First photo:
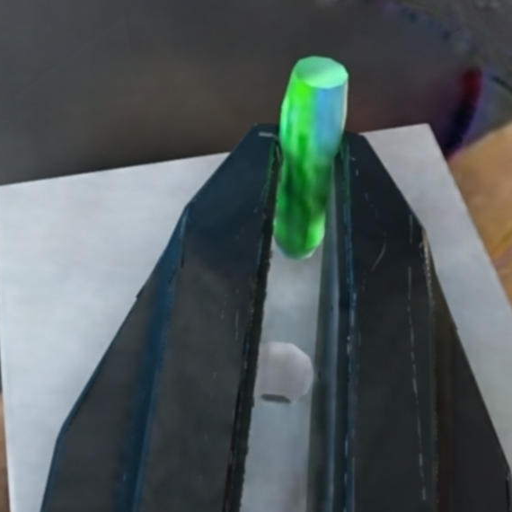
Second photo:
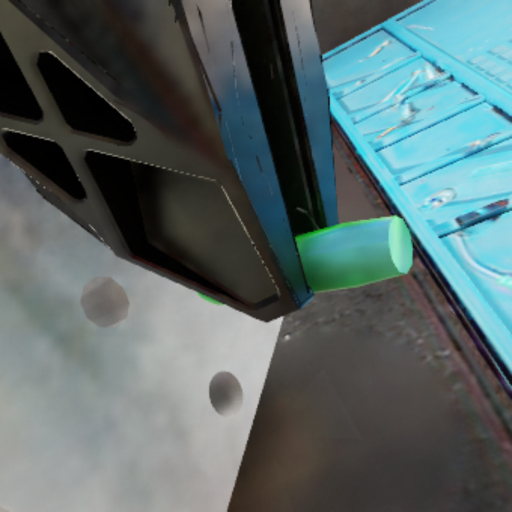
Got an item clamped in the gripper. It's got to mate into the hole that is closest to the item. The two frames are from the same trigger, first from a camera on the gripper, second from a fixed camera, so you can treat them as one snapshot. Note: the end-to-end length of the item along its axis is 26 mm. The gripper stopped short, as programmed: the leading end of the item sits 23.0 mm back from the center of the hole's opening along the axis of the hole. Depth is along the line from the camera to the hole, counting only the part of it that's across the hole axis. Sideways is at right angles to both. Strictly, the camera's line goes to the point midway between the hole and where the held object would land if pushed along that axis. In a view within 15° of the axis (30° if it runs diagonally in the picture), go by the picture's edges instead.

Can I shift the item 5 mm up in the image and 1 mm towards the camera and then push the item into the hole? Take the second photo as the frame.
No. Swing the item's back end 10° up in the image, pivoting on its leading end. Then make that move, and push it straight in.
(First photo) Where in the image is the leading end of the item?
(294, 245)
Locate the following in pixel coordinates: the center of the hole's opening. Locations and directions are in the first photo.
(279, 371)
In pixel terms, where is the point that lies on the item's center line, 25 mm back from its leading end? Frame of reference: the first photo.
(323, 82)
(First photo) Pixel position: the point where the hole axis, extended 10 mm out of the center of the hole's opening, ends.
(284, 334)
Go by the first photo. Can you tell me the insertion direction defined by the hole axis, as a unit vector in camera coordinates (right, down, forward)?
[-0.08, 0.68, 0.73]
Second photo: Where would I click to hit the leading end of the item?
(207, 284)
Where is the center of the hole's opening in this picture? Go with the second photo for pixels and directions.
(105, 302)
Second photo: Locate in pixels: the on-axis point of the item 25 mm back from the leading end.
(386, 249)
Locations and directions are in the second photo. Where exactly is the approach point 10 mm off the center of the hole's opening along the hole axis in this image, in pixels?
(136, 284)
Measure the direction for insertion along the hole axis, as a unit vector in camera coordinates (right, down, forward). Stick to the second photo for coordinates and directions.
[-0.62, 0.24, 0.75]
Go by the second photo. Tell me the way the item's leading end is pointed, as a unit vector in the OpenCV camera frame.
[-0.69, 0.08, 0.72]
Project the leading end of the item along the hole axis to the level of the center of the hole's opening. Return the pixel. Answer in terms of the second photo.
(122, 324)
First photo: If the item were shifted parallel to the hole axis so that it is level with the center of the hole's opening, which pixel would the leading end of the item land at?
(282, 339)
